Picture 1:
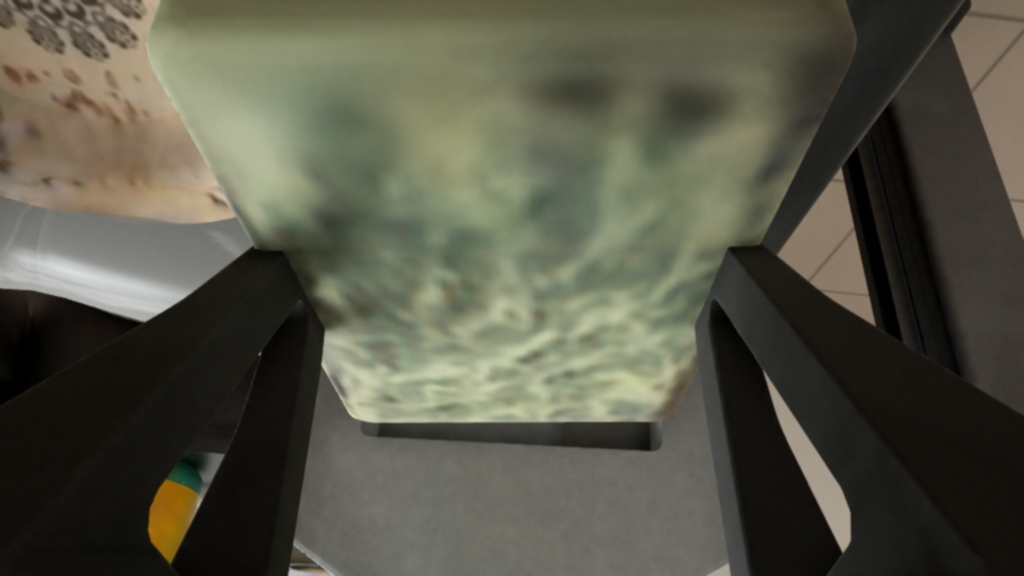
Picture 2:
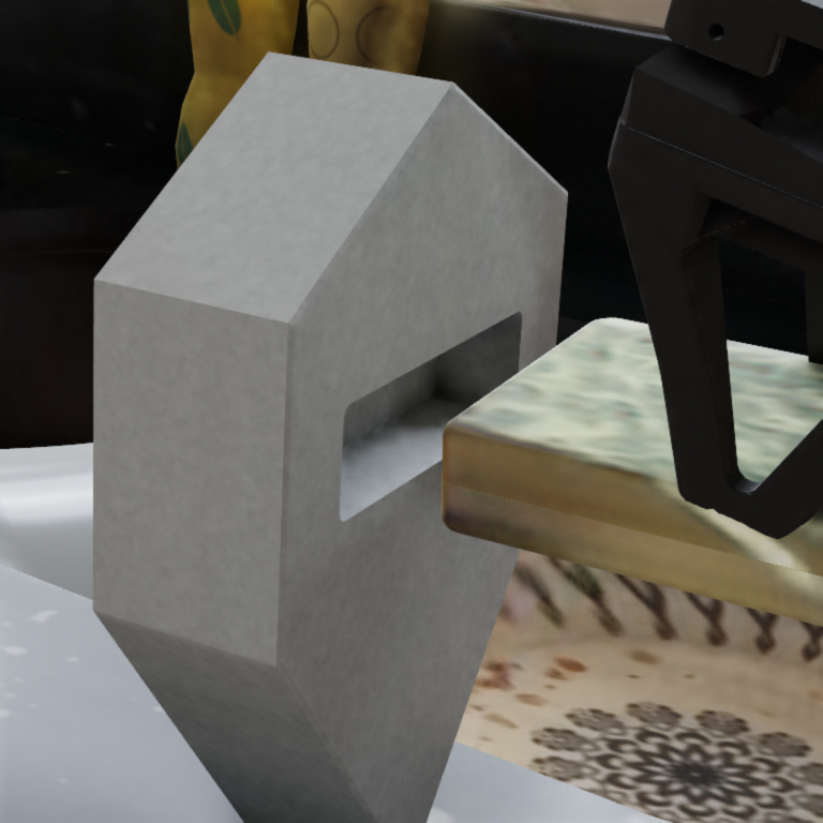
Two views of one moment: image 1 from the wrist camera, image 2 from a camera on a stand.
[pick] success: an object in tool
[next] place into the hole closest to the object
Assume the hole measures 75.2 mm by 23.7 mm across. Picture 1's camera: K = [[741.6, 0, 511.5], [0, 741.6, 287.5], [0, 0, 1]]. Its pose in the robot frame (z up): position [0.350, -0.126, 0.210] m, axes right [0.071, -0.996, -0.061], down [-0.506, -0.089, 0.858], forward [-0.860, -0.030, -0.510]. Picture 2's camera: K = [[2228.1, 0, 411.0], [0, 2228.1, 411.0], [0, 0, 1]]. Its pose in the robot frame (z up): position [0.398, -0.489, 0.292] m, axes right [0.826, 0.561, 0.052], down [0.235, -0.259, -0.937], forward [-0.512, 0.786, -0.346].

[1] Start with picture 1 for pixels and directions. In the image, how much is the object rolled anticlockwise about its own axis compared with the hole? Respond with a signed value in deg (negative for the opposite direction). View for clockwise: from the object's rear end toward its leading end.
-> 3

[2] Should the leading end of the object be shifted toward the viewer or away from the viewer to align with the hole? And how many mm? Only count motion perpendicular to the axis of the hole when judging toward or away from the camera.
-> away, 3.7 mm

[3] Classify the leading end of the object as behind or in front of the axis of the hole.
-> in front

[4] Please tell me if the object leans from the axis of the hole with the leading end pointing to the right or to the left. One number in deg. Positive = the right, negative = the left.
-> -1

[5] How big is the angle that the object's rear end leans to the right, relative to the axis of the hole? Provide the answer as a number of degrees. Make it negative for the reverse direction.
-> 1

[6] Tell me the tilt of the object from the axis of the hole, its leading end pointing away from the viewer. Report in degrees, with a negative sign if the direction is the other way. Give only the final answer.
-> 1

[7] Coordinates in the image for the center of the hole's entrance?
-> (512, 398)

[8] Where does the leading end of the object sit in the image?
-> (512, 382)

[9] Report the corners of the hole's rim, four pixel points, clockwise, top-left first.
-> (373, 350), (659, 363), (662, 451), (358, 435)

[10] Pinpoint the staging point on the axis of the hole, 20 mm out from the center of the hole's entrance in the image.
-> (510, 365)

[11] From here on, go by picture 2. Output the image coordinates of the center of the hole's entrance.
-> (436, 410)

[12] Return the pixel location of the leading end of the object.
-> (519, 414)

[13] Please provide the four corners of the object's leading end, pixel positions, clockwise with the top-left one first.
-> (436, 425), (595, 314), (591, 404), (434, 524)

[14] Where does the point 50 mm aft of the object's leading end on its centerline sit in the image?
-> (758, 468)

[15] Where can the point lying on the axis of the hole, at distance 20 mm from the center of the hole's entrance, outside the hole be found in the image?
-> (525, 431)

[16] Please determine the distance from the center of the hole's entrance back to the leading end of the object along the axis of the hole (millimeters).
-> 18.6 mm

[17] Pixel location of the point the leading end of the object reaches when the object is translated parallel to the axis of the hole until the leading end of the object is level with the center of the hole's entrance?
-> (435, 394)

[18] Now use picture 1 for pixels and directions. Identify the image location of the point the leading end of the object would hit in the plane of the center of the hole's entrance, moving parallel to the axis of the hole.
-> (514, 412)

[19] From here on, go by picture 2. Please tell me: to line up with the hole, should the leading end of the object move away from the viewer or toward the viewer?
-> away

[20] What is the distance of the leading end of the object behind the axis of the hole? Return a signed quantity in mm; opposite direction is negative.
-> -2.0
